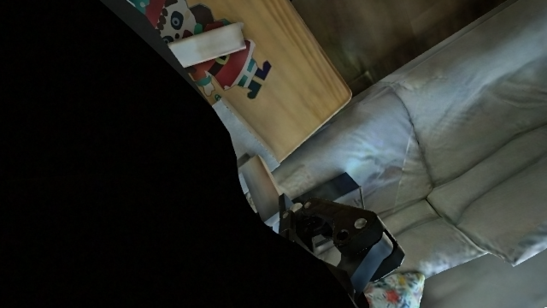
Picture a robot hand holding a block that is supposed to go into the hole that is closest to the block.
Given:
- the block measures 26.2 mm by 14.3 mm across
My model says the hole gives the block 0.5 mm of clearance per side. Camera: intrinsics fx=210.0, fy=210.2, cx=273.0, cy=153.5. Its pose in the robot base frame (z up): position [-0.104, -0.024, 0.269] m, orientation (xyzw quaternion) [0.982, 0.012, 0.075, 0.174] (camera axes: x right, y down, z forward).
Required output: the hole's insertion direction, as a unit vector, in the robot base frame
[0.00, 0.00, -1.00]
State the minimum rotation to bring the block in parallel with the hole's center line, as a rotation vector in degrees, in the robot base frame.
[-19, -15, 0]
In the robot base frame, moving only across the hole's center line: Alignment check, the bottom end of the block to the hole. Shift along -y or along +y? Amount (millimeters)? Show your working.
Move right ≈ -11.6 mm, along [1.00, 0.07, 0.00]
Move to the far side ≈ 1.5 mm, along [0.07, -1.00, 0.00]
y: -11.6 × 0.07 + 1.5 × -1.0 = -2.3 mm
So: -y, 2.3 mm
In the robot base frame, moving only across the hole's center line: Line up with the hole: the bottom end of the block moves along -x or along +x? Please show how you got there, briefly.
Move right ≈ -11.6 mm, along [1.00, 0.07, 0.00]
Move to the far side ≈ 1.5 mm, along [0.07, -1.00, 0.00]
x: -11.6 × 1.0 + 1.5 × 0.07 = -11.5 mm
So: -x
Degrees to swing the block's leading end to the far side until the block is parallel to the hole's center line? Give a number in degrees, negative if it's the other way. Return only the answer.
21
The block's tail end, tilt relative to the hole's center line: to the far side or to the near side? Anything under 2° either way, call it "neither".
Far side
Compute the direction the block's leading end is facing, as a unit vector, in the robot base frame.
[-0.26, 0.33, -0.91]
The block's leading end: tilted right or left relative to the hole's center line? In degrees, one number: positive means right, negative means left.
-14
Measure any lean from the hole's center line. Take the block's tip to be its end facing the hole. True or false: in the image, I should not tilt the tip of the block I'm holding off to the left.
True
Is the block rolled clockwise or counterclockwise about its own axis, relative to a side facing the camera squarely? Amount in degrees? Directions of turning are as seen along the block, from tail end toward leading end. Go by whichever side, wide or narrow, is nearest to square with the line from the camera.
Counterclockwise, 19°
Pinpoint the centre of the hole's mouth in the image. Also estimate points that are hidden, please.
(241, 164)
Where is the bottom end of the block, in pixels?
(252, 163)
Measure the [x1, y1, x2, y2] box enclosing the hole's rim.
[228, 152, 255, 175]
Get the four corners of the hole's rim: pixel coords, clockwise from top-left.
(228, 167), (246, 152), (255, 161), (237, 175)
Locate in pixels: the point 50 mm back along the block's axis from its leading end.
(267, 196)
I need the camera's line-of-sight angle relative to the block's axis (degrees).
46°
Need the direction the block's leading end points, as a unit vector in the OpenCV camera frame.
[-0.37, -0.62, 0.69]
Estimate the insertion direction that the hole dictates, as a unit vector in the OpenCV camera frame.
[-0.14, -0.34, 0.93]
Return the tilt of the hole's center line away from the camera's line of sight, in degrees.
23°
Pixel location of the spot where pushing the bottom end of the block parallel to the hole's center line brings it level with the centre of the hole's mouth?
(251, 162)
